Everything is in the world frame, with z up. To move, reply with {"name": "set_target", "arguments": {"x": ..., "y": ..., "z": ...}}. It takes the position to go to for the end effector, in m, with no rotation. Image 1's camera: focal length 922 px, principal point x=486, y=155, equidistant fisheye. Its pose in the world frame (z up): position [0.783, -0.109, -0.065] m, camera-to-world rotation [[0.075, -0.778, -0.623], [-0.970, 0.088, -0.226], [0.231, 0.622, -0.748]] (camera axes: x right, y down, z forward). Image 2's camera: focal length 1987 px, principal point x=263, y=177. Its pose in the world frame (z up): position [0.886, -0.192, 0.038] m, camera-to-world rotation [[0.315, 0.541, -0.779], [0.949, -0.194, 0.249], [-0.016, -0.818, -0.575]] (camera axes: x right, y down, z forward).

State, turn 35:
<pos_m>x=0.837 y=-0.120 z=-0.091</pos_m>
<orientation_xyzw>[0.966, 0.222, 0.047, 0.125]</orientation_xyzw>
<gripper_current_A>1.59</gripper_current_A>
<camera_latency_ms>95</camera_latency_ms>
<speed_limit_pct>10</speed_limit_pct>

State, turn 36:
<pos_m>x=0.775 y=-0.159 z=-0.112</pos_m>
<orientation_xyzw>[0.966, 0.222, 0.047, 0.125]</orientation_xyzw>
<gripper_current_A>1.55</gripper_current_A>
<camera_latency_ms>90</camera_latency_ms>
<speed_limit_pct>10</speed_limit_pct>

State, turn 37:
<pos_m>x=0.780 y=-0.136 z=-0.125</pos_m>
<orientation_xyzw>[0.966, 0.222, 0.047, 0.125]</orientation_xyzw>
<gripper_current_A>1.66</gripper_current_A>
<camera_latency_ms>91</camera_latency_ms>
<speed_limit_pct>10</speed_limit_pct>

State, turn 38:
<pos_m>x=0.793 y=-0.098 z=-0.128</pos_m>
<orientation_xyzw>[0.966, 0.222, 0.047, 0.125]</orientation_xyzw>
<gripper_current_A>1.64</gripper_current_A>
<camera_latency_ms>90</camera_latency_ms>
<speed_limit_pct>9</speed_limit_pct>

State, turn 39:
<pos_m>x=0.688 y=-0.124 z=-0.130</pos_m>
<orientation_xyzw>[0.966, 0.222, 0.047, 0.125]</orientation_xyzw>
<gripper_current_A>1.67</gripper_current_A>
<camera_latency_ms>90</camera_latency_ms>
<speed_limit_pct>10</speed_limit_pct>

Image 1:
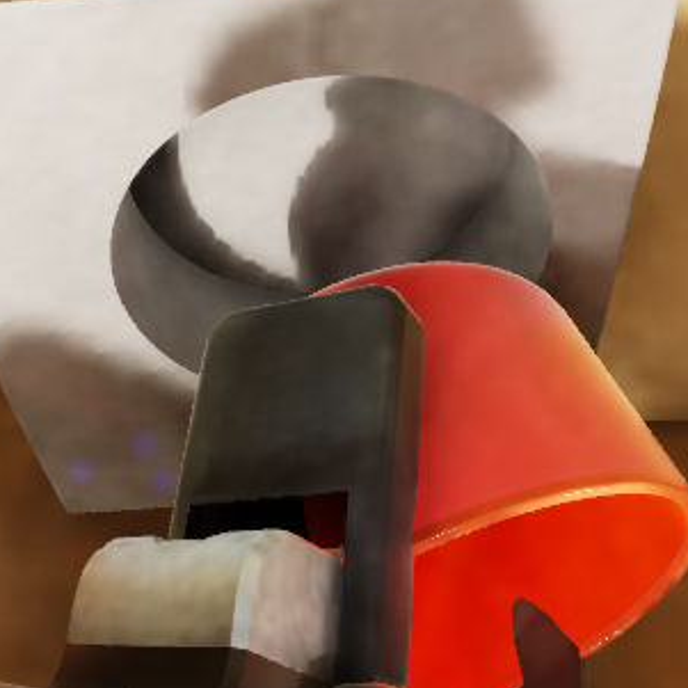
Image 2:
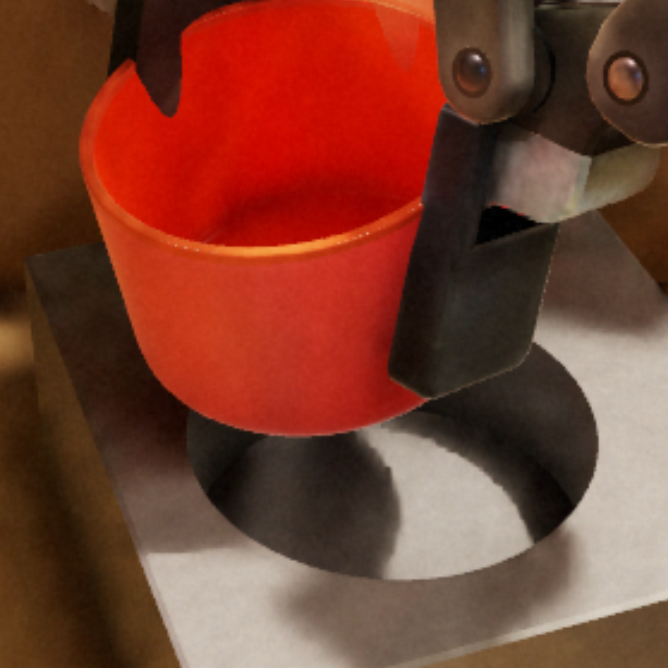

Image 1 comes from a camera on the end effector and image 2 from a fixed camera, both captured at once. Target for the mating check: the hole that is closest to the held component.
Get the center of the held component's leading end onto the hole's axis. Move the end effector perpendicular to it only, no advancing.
{"name": "set_target", "arguments": {"x": 0.704, "y": -0.120, "z": -0.130}}
